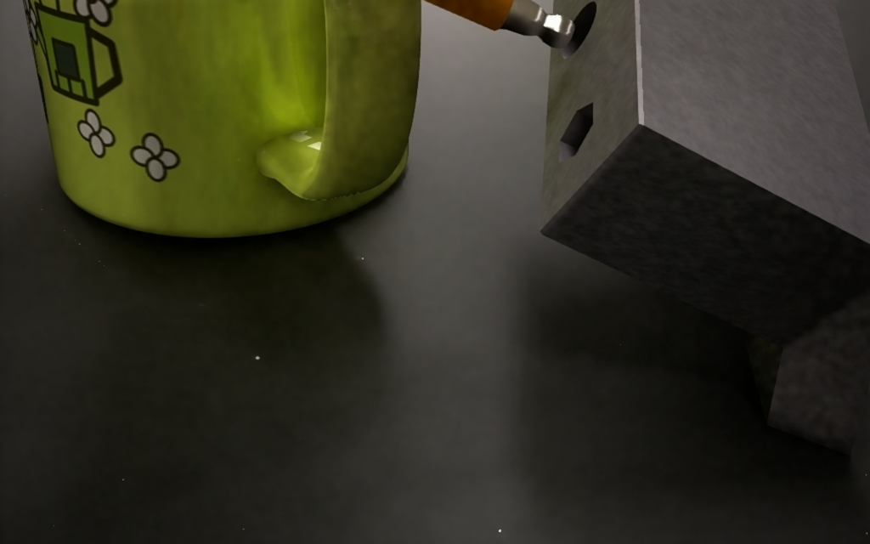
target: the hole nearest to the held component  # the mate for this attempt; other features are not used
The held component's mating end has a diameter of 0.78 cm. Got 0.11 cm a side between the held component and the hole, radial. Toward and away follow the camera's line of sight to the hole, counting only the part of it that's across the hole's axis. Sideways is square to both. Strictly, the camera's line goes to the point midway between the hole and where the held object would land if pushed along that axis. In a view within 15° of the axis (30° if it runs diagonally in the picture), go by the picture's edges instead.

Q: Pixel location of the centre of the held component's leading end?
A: (569, 36)
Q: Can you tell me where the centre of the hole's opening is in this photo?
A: (579, 30)
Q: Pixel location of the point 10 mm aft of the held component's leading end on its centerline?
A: (512, 11)
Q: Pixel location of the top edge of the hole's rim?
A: (594, 1)
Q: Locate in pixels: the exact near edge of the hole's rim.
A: (587, 34)
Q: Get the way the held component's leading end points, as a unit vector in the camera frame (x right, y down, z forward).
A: [0.92, 0.34, 0.20]
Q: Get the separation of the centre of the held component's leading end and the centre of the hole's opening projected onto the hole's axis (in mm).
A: 2.5 mm
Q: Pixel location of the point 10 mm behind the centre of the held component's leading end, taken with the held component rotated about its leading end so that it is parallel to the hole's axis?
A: (515, 7)
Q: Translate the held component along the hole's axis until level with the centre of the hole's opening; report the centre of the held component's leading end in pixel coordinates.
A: (582, 43)
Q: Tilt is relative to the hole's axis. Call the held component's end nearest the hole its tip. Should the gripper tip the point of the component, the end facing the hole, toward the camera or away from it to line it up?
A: Away from it
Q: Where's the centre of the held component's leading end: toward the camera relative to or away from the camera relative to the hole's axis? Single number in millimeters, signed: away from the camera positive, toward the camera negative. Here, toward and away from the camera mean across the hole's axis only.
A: -5.0
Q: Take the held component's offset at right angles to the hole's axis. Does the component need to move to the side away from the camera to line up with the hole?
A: Yes
